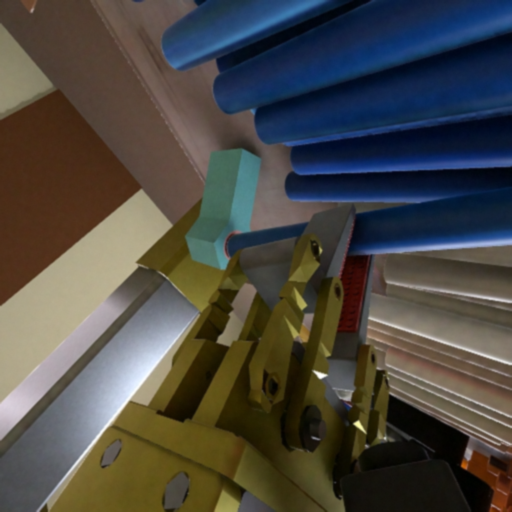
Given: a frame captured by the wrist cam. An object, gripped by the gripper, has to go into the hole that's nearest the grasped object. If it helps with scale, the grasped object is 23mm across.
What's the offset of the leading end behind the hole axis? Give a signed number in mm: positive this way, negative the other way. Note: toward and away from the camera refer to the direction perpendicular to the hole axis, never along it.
-7
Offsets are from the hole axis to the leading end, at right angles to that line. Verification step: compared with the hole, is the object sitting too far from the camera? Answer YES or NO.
NO
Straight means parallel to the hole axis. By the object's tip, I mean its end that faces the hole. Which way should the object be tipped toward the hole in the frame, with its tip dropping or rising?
rising
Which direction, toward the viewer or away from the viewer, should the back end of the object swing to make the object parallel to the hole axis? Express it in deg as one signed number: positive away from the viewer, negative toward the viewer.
3
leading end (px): (237, 248)
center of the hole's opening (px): (235, 246)
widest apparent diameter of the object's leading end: 29 px
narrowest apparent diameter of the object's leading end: 21 px
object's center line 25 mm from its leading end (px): (259, 245)
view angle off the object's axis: 43°
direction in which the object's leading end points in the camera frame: [-0.72, 0.06, 0.69]
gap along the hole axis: 10 mm
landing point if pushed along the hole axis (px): (229, 246)
